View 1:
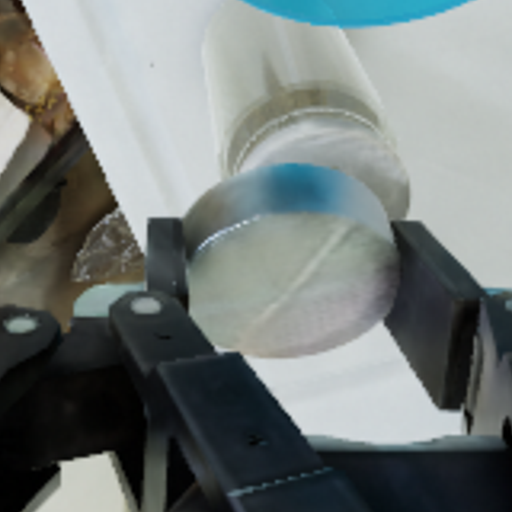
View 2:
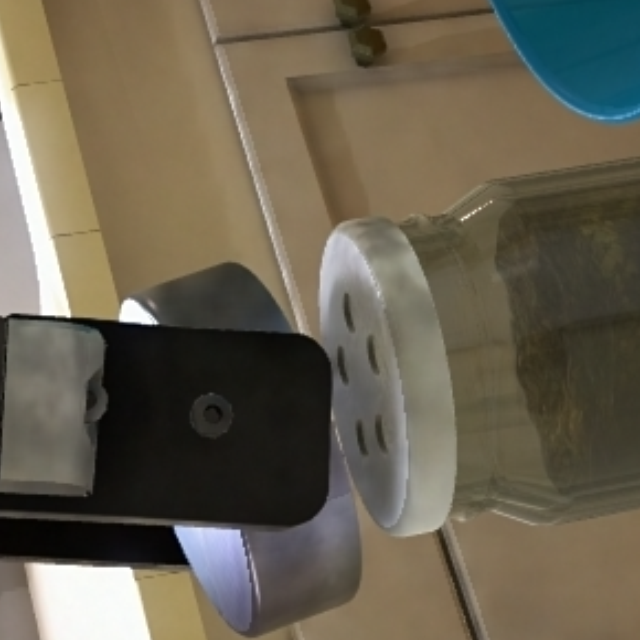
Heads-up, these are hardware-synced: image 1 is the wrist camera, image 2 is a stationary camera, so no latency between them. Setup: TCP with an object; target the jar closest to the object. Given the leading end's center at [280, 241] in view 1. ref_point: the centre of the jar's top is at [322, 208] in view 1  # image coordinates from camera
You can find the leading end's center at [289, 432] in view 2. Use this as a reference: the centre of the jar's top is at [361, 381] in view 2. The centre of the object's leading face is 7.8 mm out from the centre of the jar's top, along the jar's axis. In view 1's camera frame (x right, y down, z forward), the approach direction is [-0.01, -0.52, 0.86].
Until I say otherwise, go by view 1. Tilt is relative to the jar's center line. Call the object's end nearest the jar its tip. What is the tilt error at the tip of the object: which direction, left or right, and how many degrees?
Right, 2°
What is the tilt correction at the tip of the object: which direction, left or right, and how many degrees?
Left, 2°
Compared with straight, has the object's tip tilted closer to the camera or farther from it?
Closer to the camera.
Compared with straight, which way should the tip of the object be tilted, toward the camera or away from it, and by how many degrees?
Away from the camera, 9°
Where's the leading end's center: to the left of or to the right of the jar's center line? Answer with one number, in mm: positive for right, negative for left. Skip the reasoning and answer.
-11
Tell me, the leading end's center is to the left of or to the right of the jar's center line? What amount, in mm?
11 mm left
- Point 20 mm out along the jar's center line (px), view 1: [341, 266]
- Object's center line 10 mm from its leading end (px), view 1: [286, 277]
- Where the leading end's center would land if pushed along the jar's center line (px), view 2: [349, 421]
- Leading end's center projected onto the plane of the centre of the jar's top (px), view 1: [275, 220]
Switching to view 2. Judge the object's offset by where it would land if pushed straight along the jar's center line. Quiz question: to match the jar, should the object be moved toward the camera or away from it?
Toward it
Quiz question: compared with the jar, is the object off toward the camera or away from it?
Away from it
